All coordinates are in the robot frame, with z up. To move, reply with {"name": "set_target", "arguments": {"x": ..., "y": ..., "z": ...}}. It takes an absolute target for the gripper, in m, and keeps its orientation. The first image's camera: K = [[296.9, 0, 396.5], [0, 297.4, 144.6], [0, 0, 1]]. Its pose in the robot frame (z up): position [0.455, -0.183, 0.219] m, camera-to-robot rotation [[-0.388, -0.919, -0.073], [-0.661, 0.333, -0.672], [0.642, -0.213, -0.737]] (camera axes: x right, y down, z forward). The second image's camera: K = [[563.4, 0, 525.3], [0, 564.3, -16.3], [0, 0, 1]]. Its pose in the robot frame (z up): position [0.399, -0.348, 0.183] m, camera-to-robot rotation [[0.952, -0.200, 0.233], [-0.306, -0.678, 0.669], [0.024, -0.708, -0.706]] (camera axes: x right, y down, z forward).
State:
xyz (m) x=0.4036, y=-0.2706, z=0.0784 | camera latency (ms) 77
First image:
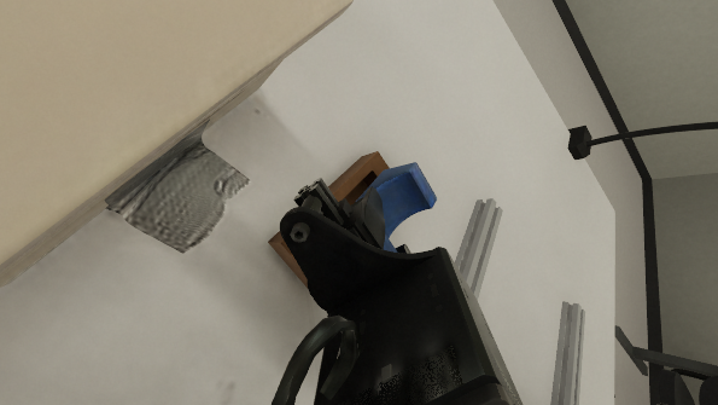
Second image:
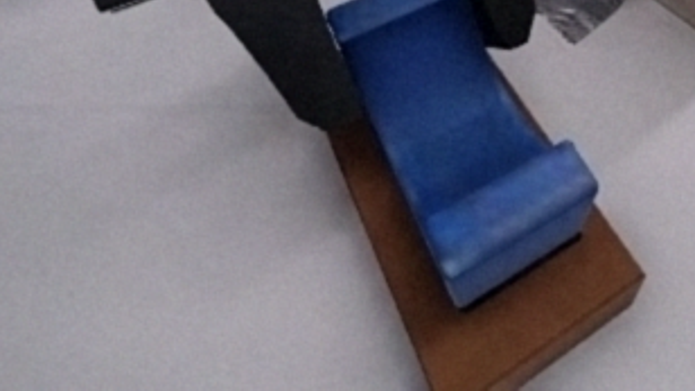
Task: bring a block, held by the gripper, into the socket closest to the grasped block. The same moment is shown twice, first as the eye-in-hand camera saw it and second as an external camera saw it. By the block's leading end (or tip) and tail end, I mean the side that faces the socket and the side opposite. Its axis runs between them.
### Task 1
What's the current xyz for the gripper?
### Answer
x=0.4036, y=-0.2706, z=0.0784
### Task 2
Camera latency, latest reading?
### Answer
77 ms
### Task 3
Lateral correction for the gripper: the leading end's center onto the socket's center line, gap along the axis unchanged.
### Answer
{"name": "set_target", "arguments": {"x": 0.4046, "y": -0.2684, "z": 0.0784}}
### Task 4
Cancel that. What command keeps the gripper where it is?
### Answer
{"name": "set_target", "arguments": {"x": 0.4036, "y": -0.2706, "z": 0.0784}}
